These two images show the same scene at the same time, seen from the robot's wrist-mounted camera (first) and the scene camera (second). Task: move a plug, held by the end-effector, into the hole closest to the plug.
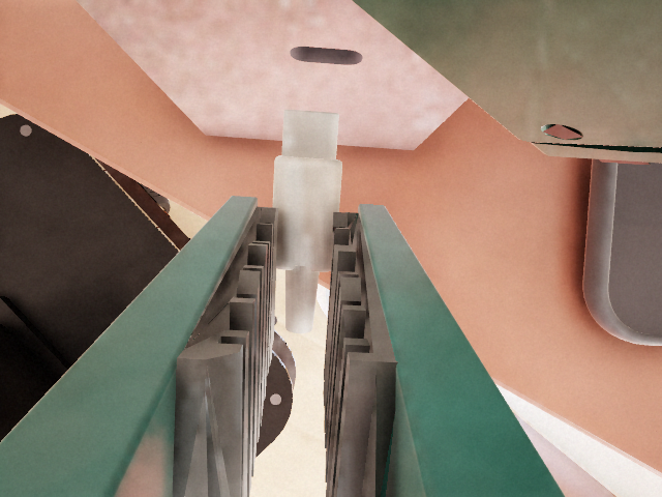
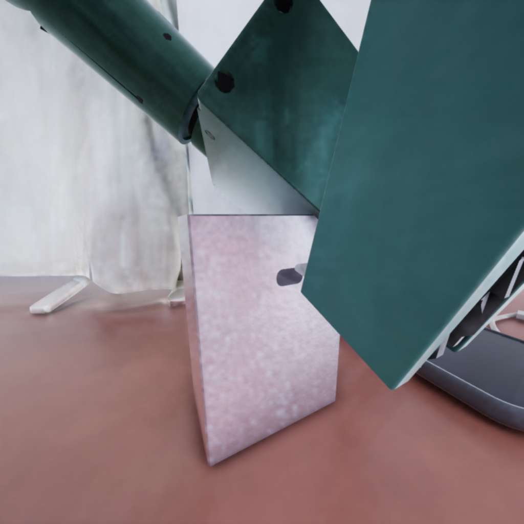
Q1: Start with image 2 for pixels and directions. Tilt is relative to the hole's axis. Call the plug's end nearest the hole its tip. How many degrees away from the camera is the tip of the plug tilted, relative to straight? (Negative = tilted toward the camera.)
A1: -5°
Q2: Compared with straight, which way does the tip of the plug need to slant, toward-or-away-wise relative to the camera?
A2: Away from the camera
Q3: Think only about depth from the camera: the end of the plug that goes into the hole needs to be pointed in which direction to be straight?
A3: Away from the camera
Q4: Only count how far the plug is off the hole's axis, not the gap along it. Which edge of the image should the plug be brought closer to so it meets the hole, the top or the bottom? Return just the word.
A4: bottom
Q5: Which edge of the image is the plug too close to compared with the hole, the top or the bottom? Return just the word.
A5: top
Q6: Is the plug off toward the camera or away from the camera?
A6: toward the camera
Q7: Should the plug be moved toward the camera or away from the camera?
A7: away from the camera
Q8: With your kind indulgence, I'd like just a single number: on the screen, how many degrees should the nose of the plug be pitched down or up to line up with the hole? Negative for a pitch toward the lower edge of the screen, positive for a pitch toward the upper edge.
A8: -11°
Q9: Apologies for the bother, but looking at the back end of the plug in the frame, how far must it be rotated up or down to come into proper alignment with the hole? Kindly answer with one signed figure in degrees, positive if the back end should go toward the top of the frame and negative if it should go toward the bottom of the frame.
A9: +11°
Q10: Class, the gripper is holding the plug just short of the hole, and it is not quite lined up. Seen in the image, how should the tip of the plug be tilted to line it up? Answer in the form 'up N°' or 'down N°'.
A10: down 11°
